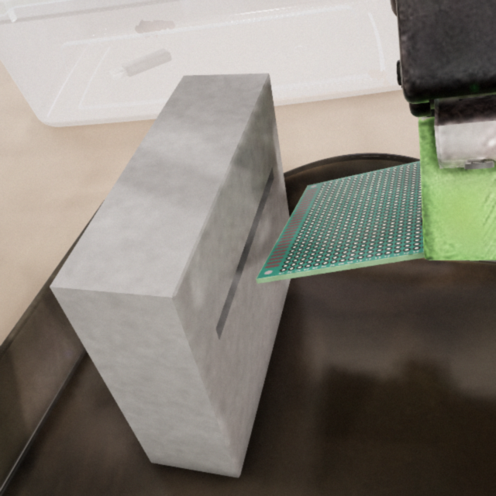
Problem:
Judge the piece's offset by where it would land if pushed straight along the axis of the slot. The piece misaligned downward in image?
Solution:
No
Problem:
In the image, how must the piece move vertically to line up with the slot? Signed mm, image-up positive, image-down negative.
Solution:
-6.4 mm
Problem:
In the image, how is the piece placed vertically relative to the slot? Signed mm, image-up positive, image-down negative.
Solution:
+6.4 mm
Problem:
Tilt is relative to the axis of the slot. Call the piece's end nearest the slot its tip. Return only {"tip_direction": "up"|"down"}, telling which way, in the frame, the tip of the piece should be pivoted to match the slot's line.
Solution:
{"tip_direction": "up"}
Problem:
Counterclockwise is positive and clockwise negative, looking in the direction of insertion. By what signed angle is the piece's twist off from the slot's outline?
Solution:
-18°
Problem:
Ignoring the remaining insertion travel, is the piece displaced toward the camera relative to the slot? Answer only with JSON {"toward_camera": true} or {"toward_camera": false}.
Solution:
{"toward_camera": true}
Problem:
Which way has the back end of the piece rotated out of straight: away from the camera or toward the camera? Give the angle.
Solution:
Toward the camera, 7°
